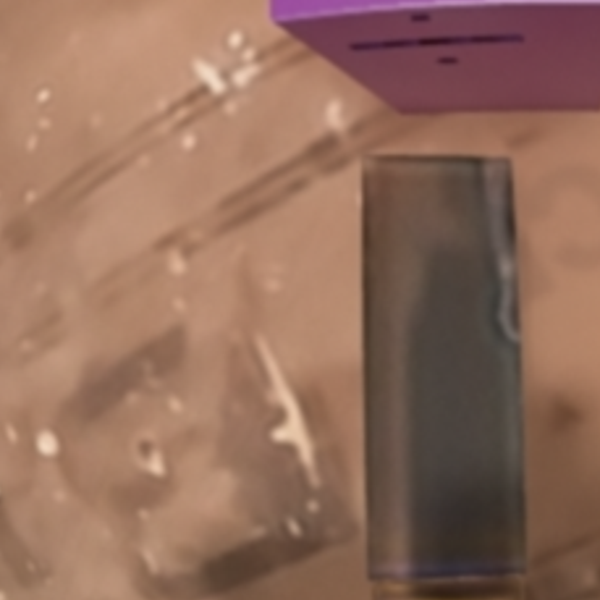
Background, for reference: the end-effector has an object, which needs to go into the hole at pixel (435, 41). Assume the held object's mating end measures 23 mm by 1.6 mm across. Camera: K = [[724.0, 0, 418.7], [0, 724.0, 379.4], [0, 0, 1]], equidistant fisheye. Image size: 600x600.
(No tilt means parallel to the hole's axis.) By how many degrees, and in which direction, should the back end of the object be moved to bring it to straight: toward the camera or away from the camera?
16.0°, away from the camera
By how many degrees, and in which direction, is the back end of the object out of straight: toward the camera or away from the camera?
16.0°, toward the camera
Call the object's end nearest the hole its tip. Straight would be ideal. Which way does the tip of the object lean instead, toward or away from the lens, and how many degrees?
Away from the lens, 16.0°
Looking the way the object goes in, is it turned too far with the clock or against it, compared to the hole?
With it
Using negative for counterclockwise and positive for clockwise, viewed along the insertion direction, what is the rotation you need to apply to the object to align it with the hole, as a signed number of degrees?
-15.5°
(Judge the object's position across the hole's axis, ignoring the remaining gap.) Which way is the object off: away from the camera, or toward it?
away
